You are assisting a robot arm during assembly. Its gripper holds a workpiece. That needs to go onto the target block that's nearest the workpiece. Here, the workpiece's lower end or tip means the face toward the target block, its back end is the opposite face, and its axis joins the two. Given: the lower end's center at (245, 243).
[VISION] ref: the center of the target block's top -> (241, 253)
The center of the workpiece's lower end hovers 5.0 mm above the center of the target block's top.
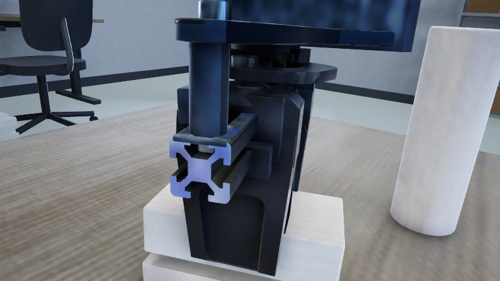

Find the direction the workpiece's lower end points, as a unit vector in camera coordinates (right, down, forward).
[-0.07, 0.95, 0.32]
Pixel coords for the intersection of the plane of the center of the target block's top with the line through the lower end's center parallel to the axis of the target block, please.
(245, 256)
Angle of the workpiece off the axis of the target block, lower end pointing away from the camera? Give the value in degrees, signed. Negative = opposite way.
-1
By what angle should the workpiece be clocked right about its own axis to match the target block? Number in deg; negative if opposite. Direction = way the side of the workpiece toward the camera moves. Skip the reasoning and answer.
0
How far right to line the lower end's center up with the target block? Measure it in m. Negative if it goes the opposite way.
-0.001
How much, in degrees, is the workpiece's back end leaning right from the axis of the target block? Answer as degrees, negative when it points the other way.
1
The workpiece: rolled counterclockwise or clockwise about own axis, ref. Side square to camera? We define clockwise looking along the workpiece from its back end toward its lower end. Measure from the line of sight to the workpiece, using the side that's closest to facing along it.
Clockwise
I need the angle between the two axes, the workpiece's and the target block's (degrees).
1 degree
